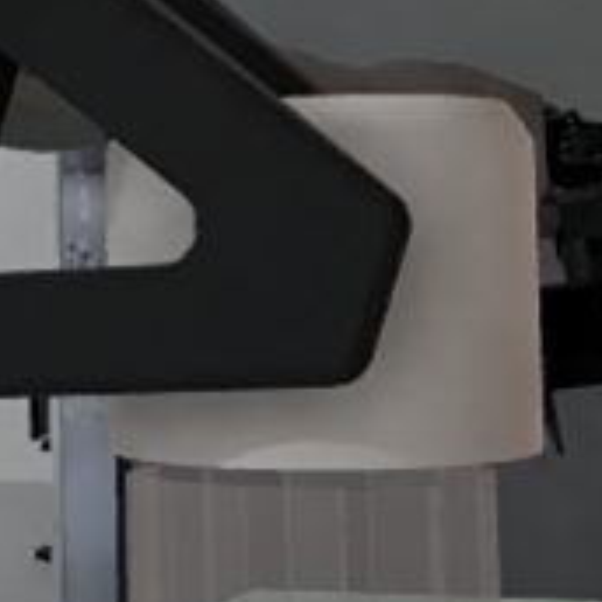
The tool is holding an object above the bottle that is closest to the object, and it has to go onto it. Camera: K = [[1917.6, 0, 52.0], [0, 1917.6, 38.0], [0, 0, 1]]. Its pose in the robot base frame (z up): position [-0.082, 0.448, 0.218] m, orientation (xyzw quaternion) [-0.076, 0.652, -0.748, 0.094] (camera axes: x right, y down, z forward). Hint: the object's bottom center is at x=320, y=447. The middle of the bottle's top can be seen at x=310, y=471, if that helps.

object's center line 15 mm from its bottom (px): x=314, y=272
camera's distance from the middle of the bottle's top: 17.4 cm
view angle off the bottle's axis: 85 degrees
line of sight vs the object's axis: 85 degrees
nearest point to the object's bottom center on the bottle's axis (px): x=309, y=444
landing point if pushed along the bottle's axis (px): x=321, y=475
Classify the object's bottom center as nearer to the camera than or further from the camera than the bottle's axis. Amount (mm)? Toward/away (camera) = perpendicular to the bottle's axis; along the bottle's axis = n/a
Unclear from this view: probably between 10.0 mm nearer and 5.0 mm further. I'd look again from closer, or from another side.
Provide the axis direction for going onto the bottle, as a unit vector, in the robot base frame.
[0.00, 0.00, -1.00]
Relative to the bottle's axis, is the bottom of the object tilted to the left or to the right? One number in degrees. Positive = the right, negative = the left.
0
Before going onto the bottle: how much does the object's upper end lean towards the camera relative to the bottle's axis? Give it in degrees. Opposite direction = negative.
1
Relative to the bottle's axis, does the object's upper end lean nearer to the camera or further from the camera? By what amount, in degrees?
1 degree nearer
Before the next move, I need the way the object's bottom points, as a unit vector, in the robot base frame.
[0.00, -0.02, -1.00]
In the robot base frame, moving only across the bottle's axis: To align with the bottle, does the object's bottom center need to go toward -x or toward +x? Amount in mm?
1.3 mm +x
